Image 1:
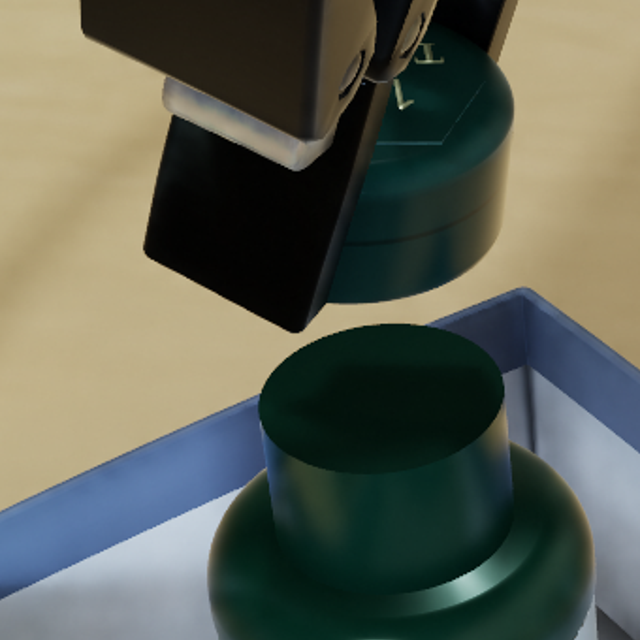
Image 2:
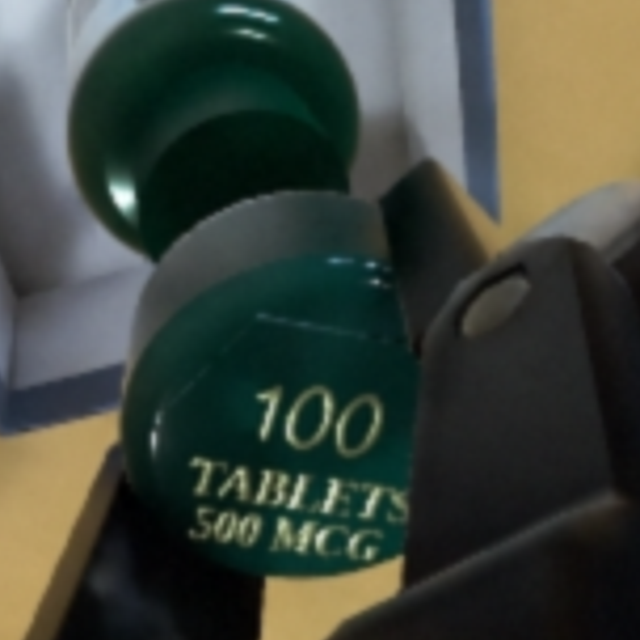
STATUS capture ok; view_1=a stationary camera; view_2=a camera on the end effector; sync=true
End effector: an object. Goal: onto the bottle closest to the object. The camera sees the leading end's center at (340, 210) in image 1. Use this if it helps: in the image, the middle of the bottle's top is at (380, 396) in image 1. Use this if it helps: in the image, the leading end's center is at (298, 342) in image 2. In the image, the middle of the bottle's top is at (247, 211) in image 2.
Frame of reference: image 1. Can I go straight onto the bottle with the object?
Not yet. Swing the object's back end 8° left, pivoting on its leading end. Shift the object 2.2 mm right and 3.4 mm to the near side. Then guide it straight on.
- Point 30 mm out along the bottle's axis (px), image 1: (358, 197)
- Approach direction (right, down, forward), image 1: [0.11, 0.78, 0.62]
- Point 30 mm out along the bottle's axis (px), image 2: (296, 336)
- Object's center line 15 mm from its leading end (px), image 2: (316, 424)
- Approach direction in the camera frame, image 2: [-0.20, -0.46, 0.87]
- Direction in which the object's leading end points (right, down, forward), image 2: [-0.08, -0.41, 0.91]
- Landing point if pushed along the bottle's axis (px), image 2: (255, 234)
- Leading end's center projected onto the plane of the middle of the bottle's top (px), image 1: (361, 382)

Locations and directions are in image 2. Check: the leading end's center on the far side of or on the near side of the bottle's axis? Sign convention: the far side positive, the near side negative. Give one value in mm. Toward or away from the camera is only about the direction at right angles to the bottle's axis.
+4.1

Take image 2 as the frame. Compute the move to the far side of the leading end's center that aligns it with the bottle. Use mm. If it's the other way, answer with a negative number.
-4.1
